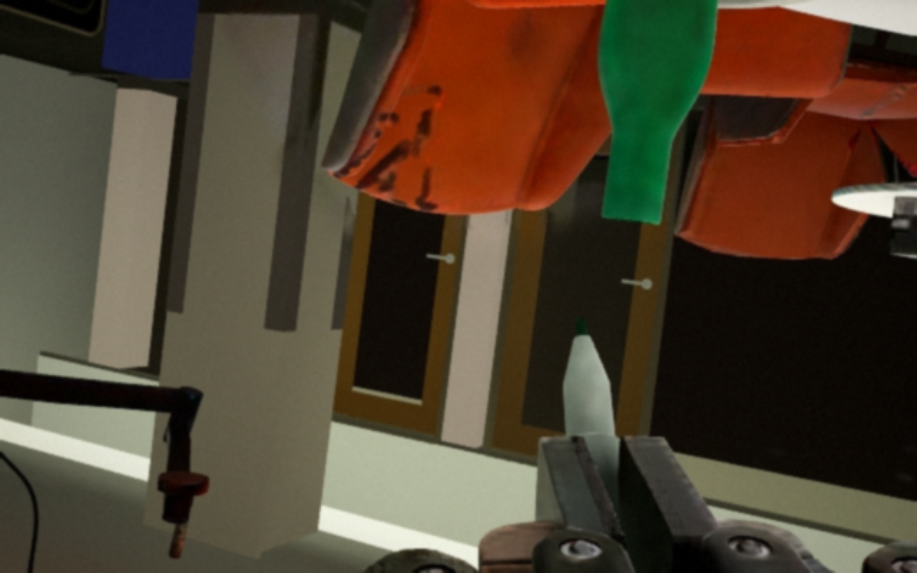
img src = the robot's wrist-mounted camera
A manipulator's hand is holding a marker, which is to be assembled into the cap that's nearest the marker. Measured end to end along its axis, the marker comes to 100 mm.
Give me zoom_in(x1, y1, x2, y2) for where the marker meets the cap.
zoom_in(460, 160, 780, 480)
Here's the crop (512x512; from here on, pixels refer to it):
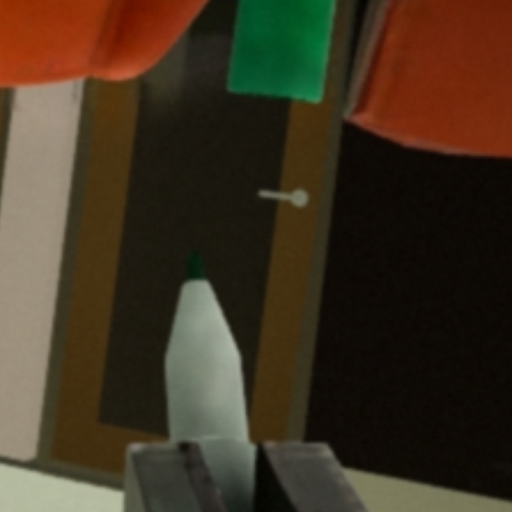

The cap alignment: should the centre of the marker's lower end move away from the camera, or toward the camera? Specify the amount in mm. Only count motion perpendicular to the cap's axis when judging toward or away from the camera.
Unclear from this view: probably between 19.0 mm toward and 7.0 mm away. I'd look again from closer, or from another side.

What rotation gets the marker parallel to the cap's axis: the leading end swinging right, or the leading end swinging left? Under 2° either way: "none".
Right

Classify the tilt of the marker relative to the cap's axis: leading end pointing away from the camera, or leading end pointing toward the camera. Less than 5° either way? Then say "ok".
Away

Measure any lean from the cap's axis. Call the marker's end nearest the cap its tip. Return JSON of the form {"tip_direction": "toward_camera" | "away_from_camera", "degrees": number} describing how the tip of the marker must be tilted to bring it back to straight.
{"tip_direction": "toward_camera", "degrees": 28.3}

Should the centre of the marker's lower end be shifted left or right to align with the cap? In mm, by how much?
Right, 6.8 mm

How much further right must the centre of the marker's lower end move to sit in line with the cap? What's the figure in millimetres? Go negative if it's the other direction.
6.8
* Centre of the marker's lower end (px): [192, 244]
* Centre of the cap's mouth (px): [273, 96]
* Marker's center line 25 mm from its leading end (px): [210, 453]
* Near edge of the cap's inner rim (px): [274, 95]
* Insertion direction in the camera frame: [0.13, -0.99, -0.05]
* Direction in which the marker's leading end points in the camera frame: [-0.02, -0.89, 0.45]
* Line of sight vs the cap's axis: 87.9°
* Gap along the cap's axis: 18.1 mm
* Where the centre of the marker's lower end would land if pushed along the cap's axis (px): [214, 89]
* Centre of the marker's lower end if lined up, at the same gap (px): [251, 253]
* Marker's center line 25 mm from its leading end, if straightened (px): [163, 457]
